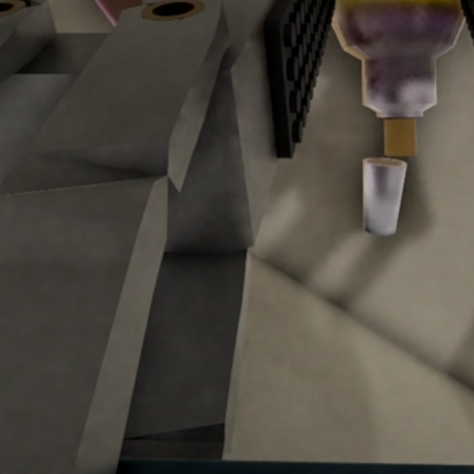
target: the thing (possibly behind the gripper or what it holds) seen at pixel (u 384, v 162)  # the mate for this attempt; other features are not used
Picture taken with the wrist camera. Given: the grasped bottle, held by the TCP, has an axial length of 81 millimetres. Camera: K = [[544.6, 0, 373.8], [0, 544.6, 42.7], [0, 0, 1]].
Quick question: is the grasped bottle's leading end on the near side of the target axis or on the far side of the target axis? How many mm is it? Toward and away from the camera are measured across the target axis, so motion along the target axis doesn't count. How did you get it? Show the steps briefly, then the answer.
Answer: Leading end at (400, 154), target at (384, 162)
Gap along the axis ≈ 2.8 mm
Pushed straight in, it lands at (399, 166)
Its miss has a component of 3.3 px to the near side
Scale that way ≈ 0.75 px/mm
Offset = 3.3 / 0.75 = 4.4 mm
=> 4.4 mm to the near side

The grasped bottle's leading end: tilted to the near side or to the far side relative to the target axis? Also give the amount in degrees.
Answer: 4 degrees to the near side

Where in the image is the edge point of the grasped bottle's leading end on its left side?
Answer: (384, 154)

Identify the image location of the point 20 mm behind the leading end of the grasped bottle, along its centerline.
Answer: (398, 69)

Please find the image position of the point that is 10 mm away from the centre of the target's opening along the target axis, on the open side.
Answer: (388, 120)

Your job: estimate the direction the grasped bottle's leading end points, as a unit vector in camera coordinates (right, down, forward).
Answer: [0.02, 0.99, -0.12]

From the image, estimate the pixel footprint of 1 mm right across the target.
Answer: 4.1

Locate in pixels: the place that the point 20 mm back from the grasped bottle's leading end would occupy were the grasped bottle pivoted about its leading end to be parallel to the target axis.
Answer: (407, 69)

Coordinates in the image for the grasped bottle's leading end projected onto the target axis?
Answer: (385, 150)
